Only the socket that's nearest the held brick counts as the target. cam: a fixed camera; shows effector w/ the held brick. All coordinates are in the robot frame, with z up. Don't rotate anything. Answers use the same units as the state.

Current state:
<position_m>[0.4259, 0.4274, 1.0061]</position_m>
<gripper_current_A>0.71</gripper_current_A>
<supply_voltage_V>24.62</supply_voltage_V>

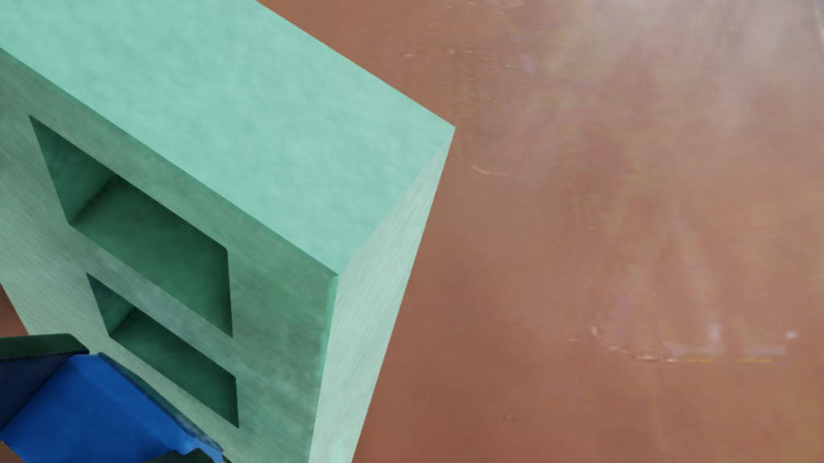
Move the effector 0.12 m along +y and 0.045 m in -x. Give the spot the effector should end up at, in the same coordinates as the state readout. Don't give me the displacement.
[0.3809, 0.5474, 1.0061]
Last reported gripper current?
0.71 A
